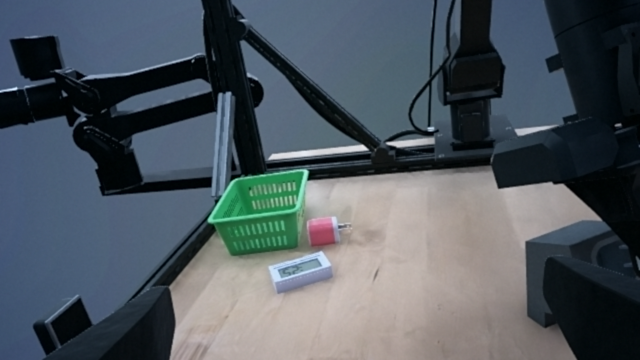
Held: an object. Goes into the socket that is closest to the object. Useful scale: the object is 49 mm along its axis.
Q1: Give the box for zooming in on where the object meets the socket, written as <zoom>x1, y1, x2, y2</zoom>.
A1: <zoom>520, 190, 640, 310</zoom>
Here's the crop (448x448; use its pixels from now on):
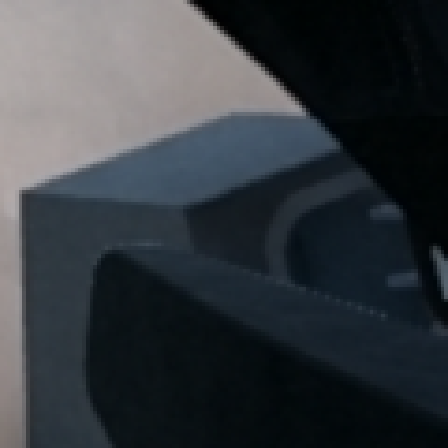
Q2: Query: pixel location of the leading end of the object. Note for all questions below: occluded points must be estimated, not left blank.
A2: (385, 245)
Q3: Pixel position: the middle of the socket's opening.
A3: (361, 280)
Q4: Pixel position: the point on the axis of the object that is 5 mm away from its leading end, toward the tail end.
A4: (409, 245)
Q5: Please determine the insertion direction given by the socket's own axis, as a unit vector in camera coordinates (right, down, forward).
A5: [-0.27, 0.06, 0.96]
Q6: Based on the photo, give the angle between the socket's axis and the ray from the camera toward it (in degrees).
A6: 46°
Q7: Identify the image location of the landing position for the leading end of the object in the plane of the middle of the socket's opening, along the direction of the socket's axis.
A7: (354, 242)
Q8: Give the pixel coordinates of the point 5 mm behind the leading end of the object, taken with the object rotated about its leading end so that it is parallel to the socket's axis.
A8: (408, 247)
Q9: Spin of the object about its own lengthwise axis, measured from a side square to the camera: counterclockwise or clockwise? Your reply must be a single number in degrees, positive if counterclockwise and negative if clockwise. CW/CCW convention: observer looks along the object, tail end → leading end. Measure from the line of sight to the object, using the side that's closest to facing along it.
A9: 12
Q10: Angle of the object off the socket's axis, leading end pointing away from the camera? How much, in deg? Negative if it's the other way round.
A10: -2
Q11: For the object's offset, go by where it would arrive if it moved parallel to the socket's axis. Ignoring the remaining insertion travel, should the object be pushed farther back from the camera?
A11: Yes.
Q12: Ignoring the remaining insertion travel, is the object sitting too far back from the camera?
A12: No.
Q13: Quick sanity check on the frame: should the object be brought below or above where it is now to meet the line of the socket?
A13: Below
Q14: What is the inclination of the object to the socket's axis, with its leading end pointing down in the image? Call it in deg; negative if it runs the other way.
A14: 5
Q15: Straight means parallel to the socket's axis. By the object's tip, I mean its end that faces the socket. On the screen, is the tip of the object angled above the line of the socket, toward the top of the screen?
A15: No
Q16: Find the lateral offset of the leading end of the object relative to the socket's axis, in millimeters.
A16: 7.4 mm
